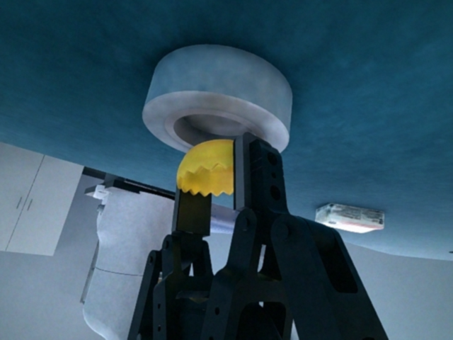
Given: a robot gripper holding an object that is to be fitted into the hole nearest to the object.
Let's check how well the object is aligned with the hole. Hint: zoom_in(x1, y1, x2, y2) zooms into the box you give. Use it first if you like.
zoom_in(170, 90, 320, 240)
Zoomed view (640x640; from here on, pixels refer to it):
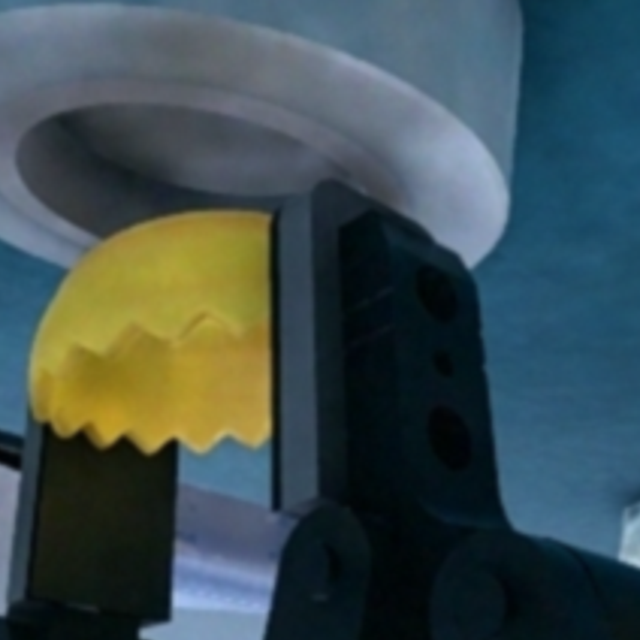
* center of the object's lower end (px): [206, 257]
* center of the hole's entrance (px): [193, 198]
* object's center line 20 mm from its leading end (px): [219, 398]
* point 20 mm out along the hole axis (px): [167, 342]
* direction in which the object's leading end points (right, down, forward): [-0.09, -0.92, 0.37]
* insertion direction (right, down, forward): [0.15, -0.94, 0.31]
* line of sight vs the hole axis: 65 degrees
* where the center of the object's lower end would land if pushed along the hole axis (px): [213, 220]
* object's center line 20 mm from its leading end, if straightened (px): [181, 400]
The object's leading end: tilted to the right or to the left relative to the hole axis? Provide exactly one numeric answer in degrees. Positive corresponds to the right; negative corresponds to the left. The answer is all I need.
-14
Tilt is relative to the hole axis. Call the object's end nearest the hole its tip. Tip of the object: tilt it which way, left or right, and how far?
14° to the right
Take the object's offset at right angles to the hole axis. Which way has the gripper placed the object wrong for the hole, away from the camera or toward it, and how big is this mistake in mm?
Away from the camera, 5.6 mm.
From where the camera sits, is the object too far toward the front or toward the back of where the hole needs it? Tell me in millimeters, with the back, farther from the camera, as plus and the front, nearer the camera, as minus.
+5.6 mm
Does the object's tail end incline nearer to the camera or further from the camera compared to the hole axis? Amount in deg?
nearer, 5 degrees
